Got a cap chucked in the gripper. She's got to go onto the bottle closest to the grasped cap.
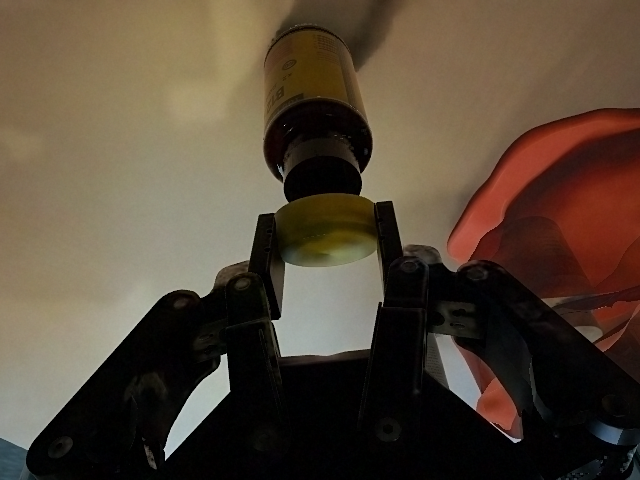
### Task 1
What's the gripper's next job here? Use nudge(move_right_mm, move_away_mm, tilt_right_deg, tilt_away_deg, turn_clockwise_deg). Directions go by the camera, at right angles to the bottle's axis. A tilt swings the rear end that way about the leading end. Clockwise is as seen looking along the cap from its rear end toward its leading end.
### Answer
nudge(0.4, 1.8, 0, -23, 0)
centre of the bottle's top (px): [323, 187]
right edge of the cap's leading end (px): [376, 211]
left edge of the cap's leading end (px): [273, 222]
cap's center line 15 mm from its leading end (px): [329, 253]
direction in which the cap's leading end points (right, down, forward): [-0.10, -0.93, 0.36]
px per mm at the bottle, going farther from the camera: 1.8
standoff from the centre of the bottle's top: 19.1 mm
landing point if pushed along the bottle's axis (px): [321, 184]
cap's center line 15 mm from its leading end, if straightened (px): [328, 245]
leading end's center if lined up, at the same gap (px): [326, 219]
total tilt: 23°
